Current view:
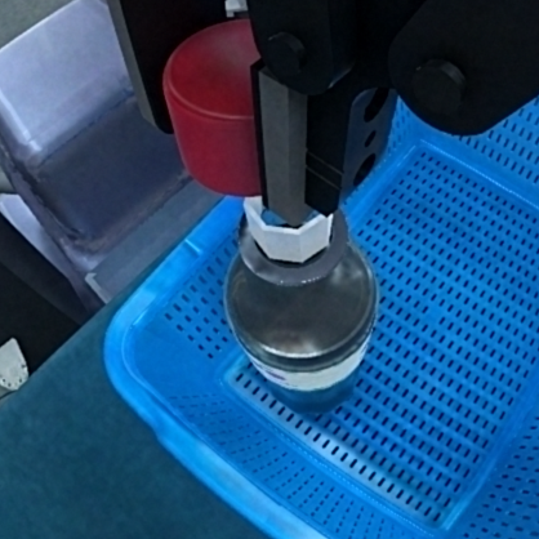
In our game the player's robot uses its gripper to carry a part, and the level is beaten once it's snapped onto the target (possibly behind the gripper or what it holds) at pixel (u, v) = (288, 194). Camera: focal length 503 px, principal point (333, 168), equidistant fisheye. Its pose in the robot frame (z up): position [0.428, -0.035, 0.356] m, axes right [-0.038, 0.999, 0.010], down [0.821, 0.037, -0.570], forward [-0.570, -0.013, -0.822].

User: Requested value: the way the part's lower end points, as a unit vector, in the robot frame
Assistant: [0.07, -0.03, -1.00]

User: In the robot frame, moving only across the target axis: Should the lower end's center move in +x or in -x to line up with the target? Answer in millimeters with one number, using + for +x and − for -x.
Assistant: -6.3

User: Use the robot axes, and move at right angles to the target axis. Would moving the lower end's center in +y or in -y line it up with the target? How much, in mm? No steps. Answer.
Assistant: +y, 5.3 mm

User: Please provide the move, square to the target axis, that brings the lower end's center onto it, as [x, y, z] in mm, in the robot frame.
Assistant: [-6.3, 5.3, 0.0]

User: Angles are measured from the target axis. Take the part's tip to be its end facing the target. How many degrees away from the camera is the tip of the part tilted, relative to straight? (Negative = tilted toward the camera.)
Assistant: -3°

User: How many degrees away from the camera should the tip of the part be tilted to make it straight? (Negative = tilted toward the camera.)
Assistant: 3°

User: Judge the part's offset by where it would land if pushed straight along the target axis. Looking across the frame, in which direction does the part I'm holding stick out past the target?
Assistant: To the left.

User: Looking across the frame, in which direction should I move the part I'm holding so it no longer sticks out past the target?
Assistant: To the right.

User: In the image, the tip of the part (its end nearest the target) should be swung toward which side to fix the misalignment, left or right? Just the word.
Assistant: right

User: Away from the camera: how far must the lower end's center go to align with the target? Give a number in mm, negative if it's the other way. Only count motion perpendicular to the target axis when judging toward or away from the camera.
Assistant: 4.9

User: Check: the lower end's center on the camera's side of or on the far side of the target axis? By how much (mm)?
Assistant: camera's side, 4.9 mm
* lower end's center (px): (250, 139)
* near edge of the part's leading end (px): (258, 196)
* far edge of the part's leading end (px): (244, 91)
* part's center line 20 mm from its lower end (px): (242, 65)
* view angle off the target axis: 32 degrees
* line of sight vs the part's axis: 42 degrees
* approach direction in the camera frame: [-0.01, 0.57, 0.82]
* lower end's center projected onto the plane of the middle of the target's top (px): (265, 214)
